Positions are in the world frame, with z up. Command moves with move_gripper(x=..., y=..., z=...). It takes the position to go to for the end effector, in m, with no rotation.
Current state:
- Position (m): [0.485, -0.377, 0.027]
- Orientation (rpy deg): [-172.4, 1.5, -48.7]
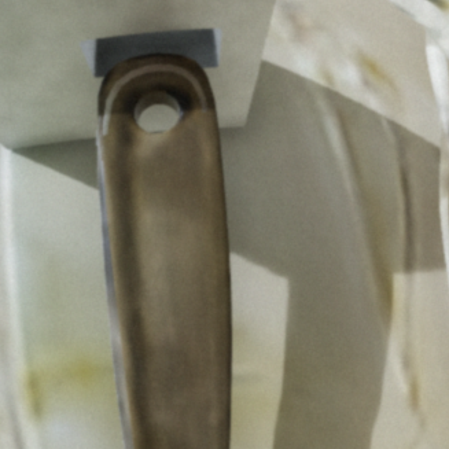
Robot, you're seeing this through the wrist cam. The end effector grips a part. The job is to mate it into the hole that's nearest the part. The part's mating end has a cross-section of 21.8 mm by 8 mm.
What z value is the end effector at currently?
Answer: 0.027 m
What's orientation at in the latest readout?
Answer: [-172.4, 1.5, -48.7]
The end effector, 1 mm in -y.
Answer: move_gripper(x=0.485, y=-0.378, z=0.027)
